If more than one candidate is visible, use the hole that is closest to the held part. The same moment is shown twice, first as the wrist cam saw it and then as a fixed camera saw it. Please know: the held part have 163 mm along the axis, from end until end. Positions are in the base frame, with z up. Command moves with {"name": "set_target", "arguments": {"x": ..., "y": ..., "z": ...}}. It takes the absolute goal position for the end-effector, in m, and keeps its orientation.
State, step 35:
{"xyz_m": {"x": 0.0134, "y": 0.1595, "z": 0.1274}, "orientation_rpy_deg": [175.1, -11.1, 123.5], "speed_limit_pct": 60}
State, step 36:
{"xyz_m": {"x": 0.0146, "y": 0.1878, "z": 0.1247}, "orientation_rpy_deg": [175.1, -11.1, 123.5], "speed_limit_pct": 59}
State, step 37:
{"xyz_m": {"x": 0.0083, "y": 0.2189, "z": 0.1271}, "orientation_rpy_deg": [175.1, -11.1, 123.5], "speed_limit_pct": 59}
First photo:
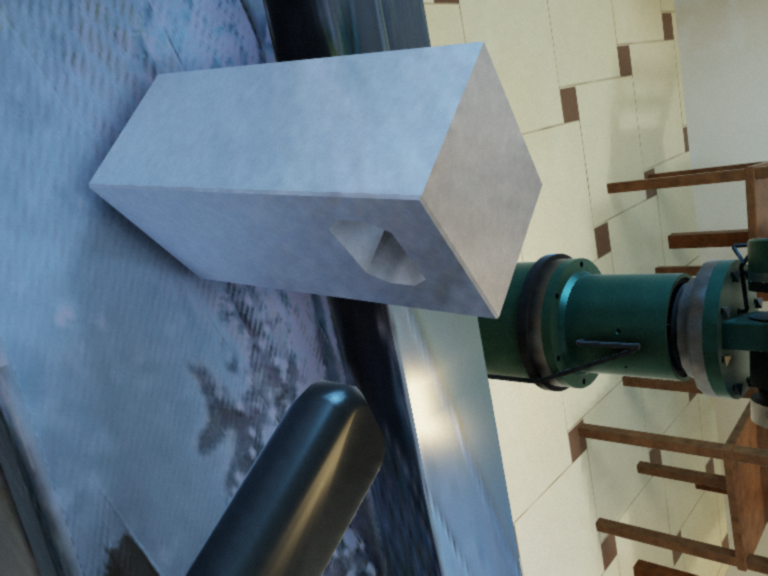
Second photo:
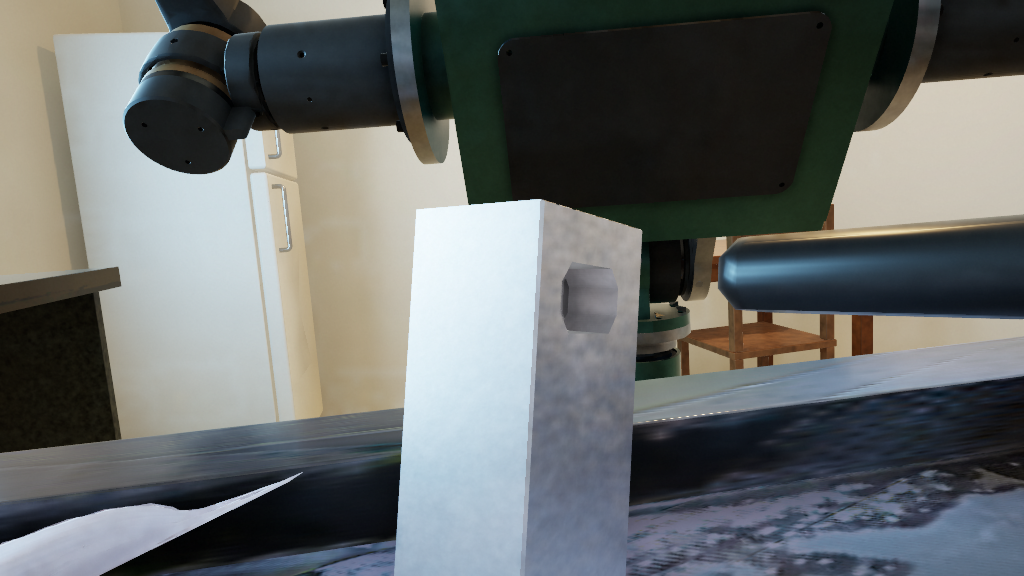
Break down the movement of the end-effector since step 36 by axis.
{"x": -0.0063, "y": 0.0311, "z": 0.0024}
